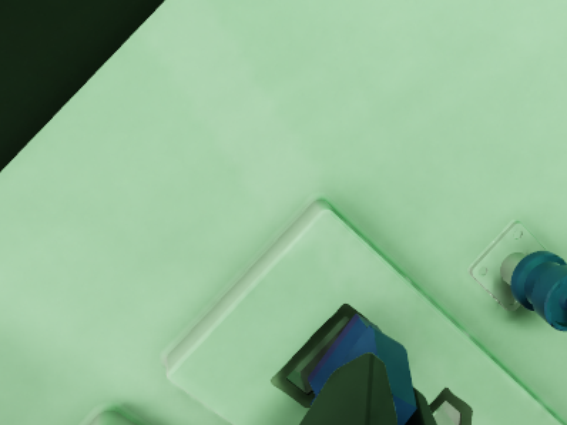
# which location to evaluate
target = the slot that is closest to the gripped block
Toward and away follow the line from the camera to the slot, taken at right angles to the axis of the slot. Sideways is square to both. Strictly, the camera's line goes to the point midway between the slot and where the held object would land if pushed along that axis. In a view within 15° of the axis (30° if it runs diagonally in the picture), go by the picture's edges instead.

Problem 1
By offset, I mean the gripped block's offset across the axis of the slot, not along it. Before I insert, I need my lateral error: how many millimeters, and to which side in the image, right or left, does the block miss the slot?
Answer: 4 mm, right

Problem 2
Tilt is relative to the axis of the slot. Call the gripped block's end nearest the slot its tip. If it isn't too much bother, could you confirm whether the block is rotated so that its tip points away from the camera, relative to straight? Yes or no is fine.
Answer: No

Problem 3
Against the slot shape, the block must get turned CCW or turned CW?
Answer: CW

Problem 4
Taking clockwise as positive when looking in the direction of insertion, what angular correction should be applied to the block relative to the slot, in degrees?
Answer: 8.0°
